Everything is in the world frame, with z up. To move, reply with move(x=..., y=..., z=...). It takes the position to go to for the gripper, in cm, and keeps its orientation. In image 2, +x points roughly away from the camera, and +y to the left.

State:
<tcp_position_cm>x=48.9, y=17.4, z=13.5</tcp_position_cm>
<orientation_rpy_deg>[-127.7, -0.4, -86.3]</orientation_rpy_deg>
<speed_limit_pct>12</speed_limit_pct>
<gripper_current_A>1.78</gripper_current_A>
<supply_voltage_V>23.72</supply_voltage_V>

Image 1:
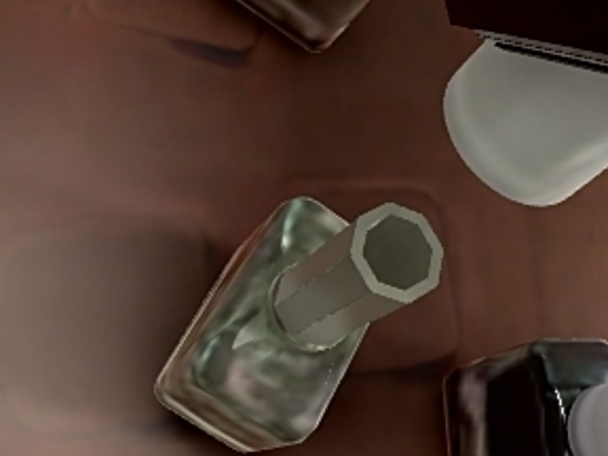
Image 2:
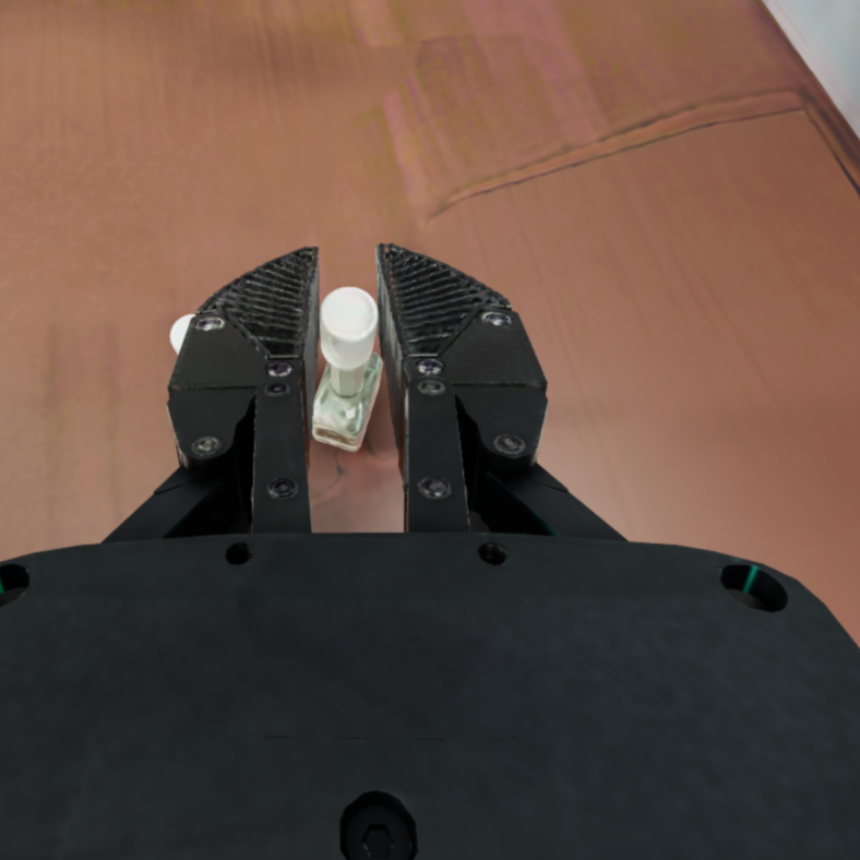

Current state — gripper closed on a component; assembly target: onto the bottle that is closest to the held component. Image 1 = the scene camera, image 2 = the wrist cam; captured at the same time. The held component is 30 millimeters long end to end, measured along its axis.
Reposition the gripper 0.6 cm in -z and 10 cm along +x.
move(x=58.9, y=17.4, z=12.9)
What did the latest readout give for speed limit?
12%
